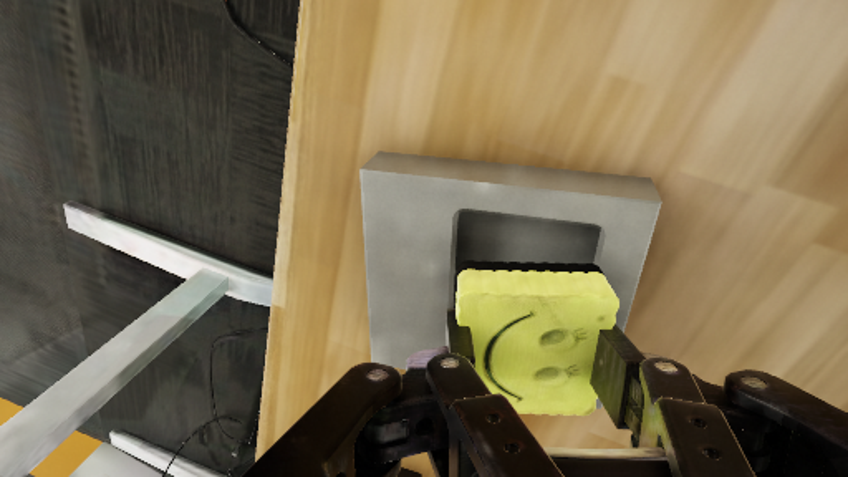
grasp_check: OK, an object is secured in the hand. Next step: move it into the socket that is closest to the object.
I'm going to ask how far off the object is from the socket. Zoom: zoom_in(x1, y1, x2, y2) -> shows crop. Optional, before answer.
zoom_in(390, 140, 670, 420)
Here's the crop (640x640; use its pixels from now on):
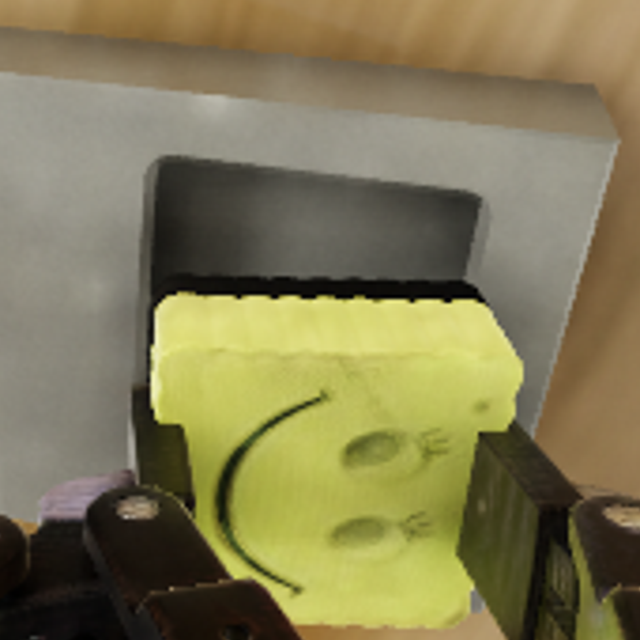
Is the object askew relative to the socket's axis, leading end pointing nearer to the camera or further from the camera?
further
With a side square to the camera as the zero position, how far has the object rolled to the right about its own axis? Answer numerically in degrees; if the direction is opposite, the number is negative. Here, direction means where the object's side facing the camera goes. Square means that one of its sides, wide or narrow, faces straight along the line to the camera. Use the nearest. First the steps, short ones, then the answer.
Across its leading end, its midline runs from [143, 409] to [457, 418]
Square to the camera, that would run from [149, 449] to [458, 376]
So it's rolled about 18° to the right
So: +18
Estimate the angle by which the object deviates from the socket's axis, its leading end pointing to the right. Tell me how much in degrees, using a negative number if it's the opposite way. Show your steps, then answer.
Leading end at [300, 414]
20 mm back along its center line: [322, 496]
If it were straight, that would be at [290, 500]
The difference has a component of 31.8 px to the right
At about 7.08 px/mm, that's 31.8 / 7.08 = 4.5 mm
Its back end leans asin(4.5 / 20) = 13° that way, so its leading end points to the left
So: -13
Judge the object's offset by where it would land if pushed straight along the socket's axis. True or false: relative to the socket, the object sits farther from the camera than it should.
True
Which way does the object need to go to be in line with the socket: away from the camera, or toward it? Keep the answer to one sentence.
It needs to go toward the camera.
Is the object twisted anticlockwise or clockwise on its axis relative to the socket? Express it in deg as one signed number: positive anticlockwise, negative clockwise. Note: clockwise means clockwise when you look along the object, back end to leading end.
0
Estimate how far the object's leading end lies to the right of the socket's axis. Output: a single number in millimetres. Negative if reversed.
+2.9
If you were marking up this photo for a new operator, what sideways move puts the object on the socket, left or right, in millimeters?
Left, 2.9 mm
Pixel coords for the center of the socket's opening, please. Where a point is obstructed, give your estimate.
[294, 318]
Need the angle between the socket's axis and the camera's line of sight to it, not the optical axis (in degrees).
34
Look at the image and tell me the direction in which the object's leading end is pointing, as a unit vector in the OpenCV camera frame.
[0.03, -0.43, 0.90]
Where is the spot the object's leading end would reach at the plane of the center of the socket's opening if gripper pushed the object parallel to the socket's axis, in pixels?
[305, 366]
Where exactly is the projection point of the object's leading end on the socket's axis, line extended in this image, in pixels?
[288, 363]
